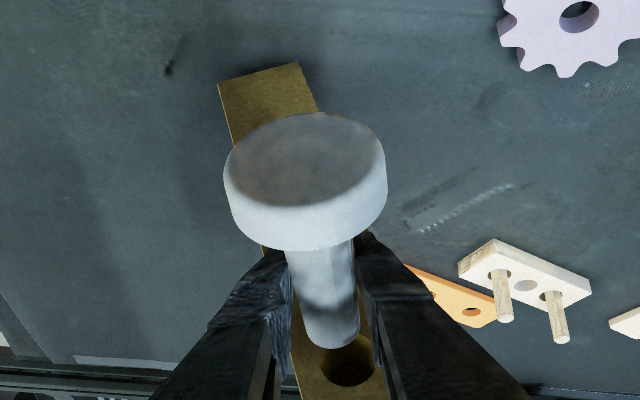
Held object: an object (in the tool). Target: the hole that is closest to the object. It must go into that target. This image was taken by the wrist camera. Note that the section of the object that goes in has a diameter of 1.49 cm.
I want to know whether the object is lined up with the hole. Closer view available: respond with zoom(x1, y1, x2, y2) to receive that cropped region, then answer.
zoom(130, 90, 440, 400)
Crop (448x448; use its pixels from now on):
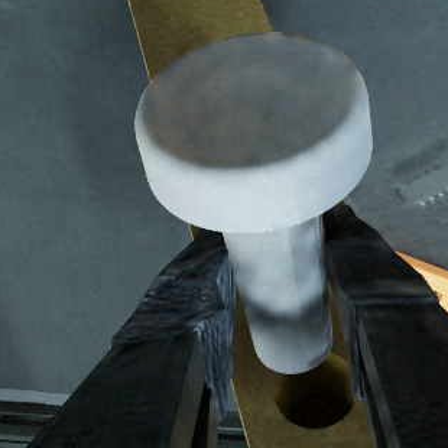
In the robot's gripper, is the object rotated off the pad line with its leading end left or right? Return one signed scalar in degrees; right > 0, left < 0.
2
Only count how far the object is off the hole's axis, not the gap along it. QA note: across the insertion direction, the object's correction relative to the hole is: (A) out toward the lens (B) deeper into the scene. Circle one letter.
A
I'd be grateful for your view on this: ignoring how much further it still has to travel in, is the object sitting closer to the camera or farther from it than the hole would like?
farther
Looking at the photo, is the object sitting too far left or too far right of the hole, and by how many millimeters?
Too far left, 2.3 mm
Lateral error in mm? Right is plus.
-2.3 mm
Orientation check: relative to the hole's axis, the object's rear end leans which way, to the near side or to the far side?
far side
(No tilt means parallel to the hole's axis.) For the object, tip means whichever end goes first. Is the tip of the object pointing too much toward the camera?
Yes
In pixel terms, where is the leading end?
(293, 341)
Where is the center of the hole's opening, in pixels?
(315, 388)
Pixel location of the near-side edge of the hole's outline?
(322, 428)
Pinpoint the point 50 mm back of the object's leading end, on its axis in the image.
(254, 127)
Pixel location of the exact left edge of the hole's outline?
(273, 395)
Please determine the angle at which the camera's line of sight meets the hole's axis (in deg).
25°
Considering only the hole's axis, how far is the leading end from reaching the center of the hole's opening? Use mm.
15.4 mm
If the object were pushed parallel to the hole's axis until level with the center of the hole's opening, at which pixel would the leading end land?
(301, 379)
